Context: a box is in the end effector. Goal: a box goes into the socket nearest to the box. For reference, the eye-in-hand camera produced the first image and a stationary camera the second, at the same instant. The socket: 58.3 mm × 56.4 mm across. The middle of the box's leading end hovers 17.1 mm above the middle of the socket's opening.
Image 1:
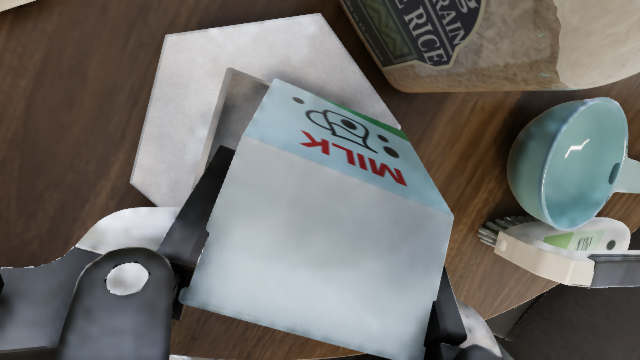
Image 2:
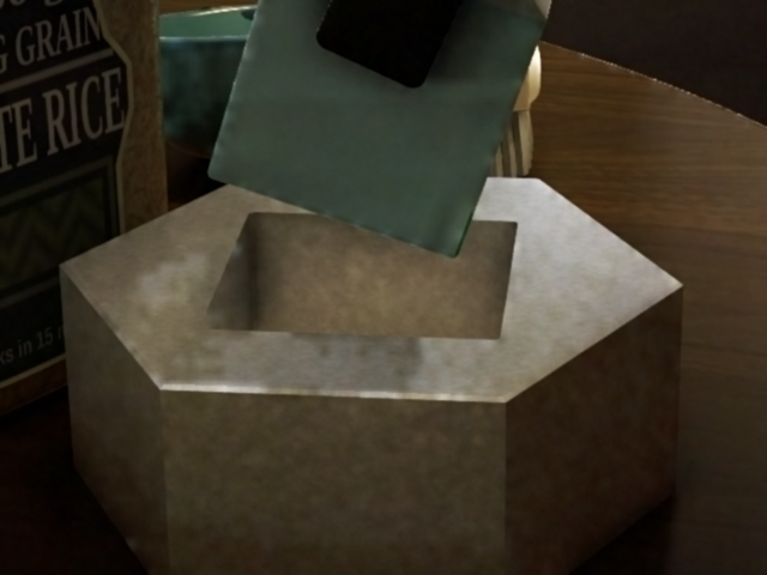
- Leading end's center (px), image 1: (315, 160)
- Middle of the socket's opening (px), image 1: (273, 153)
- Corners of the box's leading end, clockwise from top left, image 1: (274, 76), (403, 130), (347, 224), (237, 188)
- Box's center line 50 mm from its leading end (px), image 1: (312, 247)
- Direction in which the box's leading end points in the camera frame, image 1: [0.01, -0.51, 0.86]
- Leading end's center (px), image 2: (350, 161)
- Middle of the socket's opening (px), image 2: (367, 272)
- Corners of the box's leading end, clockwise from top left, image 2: (254, 68), (482, 146), (454, 264), (204, 178)
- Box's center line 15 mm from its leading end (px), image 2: (372, 97)
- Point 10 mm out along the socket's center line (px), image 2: (366, 225)
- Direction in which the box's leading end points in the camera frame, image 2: [-0.29, 0.82, 0.50]
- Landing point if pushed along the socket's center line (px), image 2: (352, 240)
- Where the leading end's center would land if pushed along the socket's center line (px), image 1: (309, 153)
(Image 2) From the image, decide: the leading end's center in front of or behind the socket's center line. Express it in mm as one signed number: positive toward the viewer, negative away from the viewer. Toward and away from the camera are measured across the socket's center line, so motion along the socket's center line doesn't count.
-15.8
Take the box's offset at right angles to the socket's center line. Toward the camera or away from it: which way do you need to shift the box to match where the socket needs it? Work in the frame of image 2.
Toward
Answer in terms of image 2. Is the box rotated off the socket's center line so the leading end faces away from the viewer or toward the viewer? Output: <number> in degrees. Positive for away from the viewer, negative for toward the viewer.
+8
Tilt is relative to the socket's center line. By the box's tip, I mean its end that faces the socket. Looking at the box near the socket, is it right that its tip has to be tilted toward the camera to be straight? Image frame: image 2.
Yes
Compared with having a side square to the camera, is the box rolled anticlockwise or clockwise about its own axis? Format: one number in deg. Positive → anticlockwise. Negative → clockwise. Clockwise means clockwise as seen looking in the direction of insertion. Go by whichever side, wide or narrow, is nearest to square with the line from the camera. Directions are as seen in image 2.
0
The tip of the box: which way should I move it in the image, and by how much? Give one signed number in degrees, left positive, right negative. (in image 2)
-18°
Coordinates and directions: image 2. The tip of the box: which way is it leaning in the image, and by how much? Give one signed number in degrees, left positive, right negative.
18°
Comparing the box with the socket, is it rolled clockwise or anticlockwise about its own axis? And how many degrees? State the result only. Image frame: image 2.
Clockwise, 1°
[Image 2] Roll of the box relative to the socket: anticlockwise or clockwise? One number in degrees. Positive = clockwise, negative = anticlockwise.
+1
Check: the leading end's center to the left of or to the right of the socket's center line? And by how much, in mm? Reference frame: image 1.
Right, 16.1 mm
